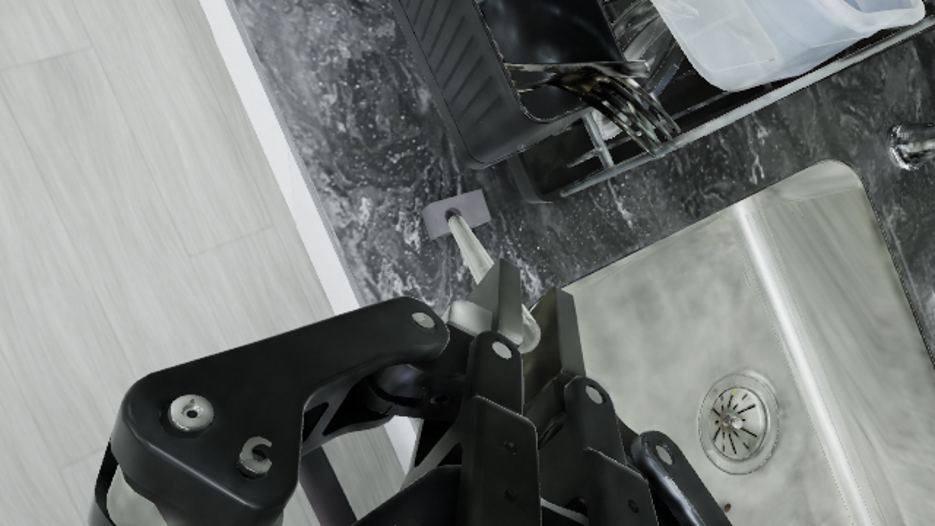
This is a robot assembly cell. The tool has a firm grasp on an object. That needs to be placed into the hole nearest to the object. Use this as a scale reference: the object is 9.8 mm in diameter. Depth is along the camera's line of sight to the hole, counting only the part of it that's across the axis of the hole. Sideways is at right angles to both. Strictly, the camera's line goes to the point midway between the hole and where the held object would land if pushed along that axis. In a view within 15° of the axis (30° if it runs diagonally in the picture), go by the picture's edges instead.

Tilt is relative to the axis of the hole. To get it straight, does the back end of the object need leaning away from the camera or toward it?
Away from the camera
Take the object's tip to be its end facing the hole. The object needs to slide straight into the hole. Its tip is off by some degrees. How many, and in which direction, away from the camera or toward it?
17.6 degrees, away from the camera.
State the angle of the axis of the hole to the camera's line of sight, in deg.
17.8 degrees
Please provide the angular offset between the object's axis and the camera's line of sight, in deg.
9.4 degrees
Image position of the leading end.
(456, 222)
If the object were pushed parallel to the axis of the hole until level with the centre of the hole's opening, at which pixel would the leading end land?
(451, 225)
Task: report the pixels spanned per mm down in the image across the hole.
1.5
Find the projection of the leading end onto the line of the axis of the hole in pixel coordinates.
(457, 213)
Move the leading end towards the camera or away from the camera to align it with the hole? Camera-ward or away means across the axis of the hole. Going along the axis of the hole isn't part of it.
away
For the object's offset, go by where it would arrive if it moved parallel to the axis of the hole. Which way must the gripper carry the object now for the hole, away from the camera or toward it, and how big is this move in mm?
Away from the camera, 4.2 mm.
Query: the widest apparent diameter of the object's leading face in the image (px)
16 px
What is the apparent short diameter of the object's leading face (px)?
15 px
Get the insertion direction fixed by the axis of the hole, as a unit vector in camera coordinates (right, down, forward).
[-0.29, 0.07, 0.95]
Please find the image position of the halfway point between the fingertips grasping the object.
(512, 300)
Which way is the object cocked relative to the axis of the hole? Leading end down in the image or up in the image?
up
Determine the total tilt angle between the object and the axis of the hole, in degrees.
19.7 degrees
